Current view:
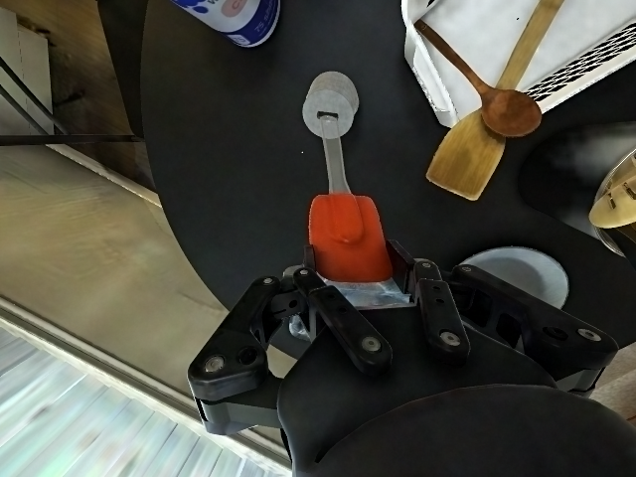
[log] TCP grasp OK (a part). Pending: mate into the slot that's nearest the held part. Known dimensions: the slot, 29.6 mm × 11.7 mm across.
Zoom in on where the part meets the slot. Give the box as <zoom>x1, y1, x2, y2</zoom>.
<zoom>260, 100, 360, 200</zoom>
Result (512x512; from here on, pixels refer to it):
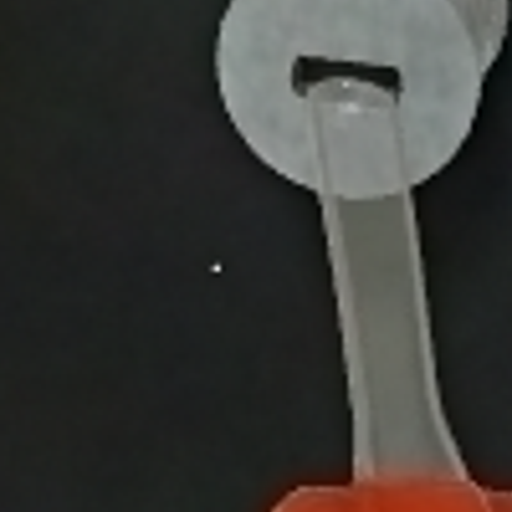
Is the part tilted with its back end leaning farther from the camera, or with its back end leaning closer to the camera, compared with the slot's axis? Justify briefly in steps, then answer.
Leading end at (345, 86)
50 mm back along its center line: (362, 176)
If it were straight, that would be at (309, 211)
The difference has a component of 42.7 px closer to the camera
At about 3.62 px/mm, that's 42.7 / 3.62 = 11.8 mm
Its back end leans asin(11.8 / 50) = 14° that way, so its leading end points farther from the camera
=> Closer
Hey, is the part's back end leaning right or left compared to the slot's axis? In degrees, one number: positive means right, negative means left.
11
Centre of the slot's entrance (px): (346, 83)
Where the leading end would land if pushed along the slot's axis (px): (346, 82)
